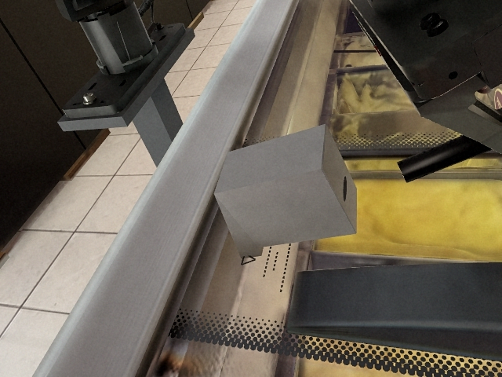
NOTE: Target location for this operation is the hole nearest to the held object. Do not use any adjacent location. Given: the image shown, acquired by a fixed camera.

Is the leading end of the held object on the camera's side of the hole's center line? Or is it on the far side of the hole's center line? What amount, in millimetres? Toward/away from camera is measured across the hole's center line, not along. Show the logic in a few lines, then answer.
Leading end at x=401, y=172, hole at x=344, y=188
Gap along the axis ≈ 29.1 mm
Pushed straight in, it lands at x=345, y=183
Its miss has a component of 1.2 px away from the camera
Scale that way ≈ 0.47 px/mm
Offset = 1.2 / 0.47 = 2.6 mm
=> 2.6 mm to the far side
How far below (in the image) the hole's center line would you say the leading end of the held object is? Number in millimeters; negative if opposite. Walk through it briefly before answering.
Leading end at x=401, y=172, hole at x=344, y=188
Gap along the axis ≈ 29.1 mm
Pushed straight in, it lands at x=345, y=183
Its miss has a component of 4.4 px up in the image
Scale that way ≈ 1.86 px/mm
Offset = 4.4 / 1.86 = 2.4 mm
=> -2.4
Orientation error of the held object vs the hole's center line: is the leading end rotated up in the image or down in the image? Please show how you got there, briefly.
Leading end at x=401, y=172
30 mm back along its center line: x=463, y=147
If it were straight, that would be at x=468, y=158
The difference has a component of 11.9 px up in the image
At about 2.11 px/mm, that's 11.9 / 2.11 = 5.6 mm
Its tail end leans asin(5.6 / 30) = 11° that way, so its leading end points down in the image
=> Down
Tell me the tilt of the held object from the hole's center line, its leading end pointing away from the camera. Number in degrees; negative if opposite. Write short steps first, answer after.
If it were straight, the held object would be seen about 84° from end-on
It's seen about 92° from end-on
Its tail end leans 92 - 84 = 8° away from the camera, so its leading end points towards the camera
=> -8
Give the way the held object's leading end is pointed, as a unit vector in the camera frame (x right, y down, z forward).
[-0.87, 0.38, 0.32]
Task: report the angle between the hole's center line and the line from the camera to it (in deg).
76
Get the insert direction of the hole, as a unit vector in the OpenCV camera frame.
[-0.86, 0.20, 0.47]
